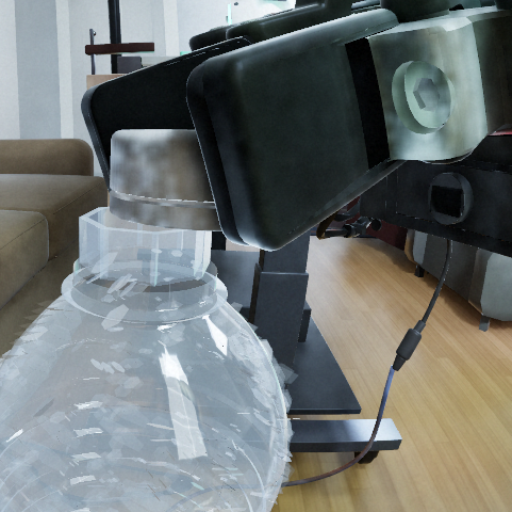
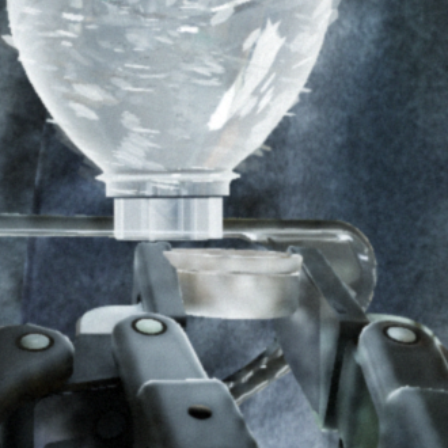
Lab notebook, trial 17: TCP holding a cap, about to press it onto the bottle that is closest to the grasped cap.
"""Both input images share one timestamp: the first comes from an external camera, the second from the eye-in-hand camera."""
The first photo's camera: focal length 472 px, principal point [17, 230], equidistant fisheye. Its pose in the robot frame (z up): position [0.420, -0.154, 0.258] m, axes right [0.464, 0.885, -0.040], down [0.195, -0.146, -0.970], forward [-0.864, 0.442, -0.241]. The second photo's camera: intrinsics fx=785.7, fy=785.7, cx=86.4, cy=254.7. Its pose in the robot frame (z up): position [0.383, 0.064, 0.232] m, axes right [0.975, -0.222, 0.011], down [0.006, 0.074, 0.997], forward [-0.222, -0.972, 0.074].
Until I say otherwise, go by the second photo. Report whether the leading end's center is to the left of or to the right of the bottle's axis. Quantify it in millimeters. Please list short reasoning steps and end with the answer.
Leading end at [230, 252], bottle at [167, 237]
Gap along the axis ≈ 3.1 mm
Pushed straight on, it lands at [230, 237]
Its miss has a component of 63.3 px right
Scale that way ≈ 4.88 px/mm
Offset = 63.3 / 4.88 = 13.0 mm
Final answer: Right, 13.0 mm

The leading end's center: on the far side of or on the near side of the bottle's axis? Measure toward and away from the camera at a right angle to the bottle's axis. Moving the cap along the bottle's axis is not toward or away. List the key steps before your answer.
The second photo: leading end at [230, 252], bottle at [167, 237]
The first photo: leading end at [204, 212], bottle at [146, 217]
Let g be the gap along the axis, d the offset away from the second photo's camera, and s the offset to the right in the second photo
s ≈ 13.0 mm
In the second photo it looks 3.2 mm out along the axis: 1.0 g - 0.05 d = 3.2
In the first photo it looks 8.6 mm across the axis (right is positive): -0.78 d + 0.62 s = 8.6
Solving: g = 3.2 mm, d = -0.7 mm
Final answer: Near side

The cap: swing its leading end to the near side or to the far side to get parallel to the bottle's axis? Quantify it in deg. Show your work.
Leading end at [230, 252]
10 mm back along its center line: [228, 301]
If it were straight, that would be at [230, 300]
The difference has a component of 0.1 px to the near side
At about 0.67 px/mm, that's 0.1 / 0.67 = 0.1 mm
Its back end leans asin(0.1 / 10) = 1° that way, so its leading end points to the far side
Final answer: Near side, 1°

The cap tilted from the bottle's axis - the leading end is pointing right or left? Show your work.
Leading end at [230, 252]
10 mm back along its center line: [228, 301]
If it were straight, that would be at [230, 300]
The difference has a component of 1.8 px left
At about 4.92 px/mm, that's 1.8 / 4.92 = 0.4 mm
Its back end leans asin(0.4 / 10) = 2° that way, so its leading end points right
Final answer: Right
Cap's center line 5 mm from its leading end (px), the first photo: [204, 178]
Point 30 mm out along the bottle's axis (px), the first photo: [144, 37]
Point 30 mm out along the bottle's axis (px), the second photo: [167, 379]
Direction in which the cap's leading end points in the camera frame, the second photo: [0.03, -1.00, -0.06]
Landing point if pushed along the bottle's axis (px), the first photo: [202, 232]

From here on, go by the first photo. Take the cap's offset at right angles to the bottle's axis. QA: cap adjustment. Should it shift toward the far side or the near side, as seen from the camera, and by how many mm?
Far side, 9.2 mm

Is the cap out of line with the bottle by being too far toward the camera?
Yes
